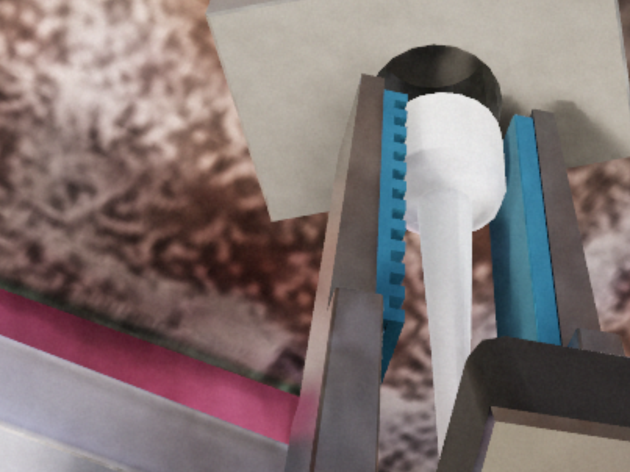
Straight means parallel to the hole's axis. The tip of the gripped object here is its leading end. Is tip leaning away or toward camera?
toward
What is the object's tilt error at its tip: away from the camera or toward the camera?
The tip is off by 10° toward the camera.
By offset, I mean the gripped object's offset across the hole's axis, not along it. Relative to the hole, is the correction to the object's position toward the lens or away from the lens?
Toward the lens
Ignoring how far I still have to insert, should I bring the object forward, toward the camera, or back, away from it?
I should bring it forward.
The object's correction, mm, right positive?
-1 mm
